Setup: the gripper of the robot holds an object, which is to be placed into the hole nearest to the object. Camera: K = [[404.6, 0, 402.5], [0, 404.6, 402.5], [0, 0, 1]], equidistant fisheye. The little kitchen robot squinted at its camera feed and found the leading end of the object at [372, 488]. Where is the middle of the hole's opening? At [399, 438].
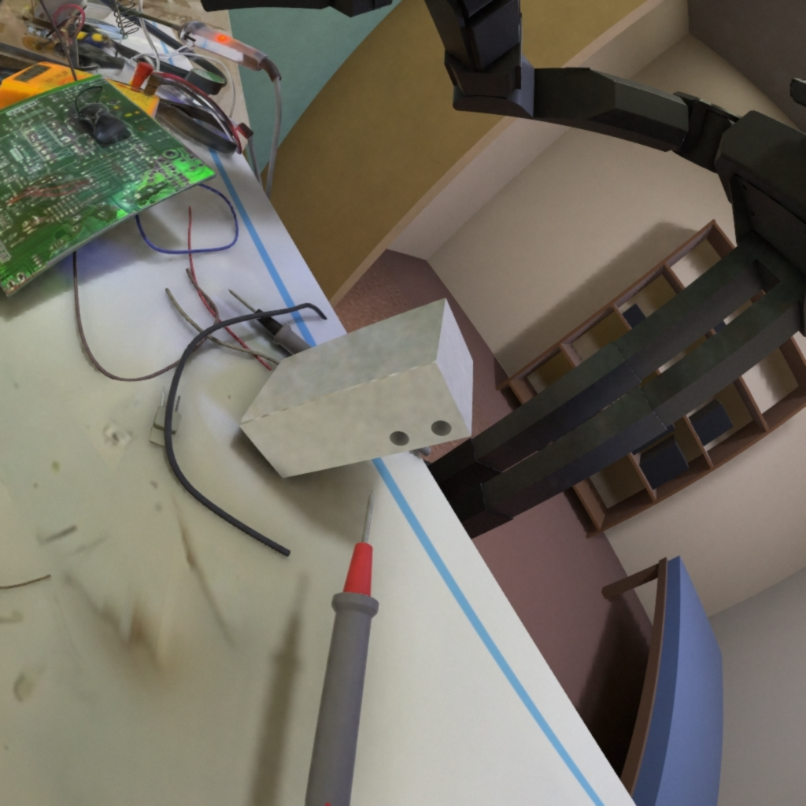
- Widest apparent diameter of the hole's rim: 20 px
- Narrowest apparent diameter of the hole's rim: 14 px
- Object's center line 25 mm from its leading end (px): [362, 554]
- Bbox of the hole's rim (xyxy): [389, 431, 409, 445]
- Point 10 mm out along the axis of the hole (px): [395, 457]
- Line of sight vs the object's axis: 56 degrees
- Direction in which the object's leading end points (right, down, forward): [0.09, -0.69, 0.72]
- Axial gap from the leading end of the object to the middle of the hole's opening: 25 mm
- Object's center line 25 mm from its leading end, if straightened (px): [356, 550]
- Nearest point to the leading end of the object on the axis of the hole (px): [388, 488]
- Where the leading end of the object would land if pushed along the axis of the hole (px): [385, 439]

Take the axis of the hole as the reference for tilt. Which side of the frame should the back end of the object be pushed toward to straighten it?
Left

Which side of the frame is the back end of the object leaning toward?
Right

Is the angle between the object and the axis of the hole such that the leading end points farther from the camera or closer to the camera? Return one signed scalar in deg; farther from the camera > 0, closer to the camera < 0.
-5

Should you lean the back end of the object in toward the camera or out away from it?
toward

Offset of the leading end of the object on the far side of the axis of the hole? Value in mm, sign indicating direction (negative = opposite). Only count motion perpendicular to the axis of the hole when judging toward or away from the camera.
2

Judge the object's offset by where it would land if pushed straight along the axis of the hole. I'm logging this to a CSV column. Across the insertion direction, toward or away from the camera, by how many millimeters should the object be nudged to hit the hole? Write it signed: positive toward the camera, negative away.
2
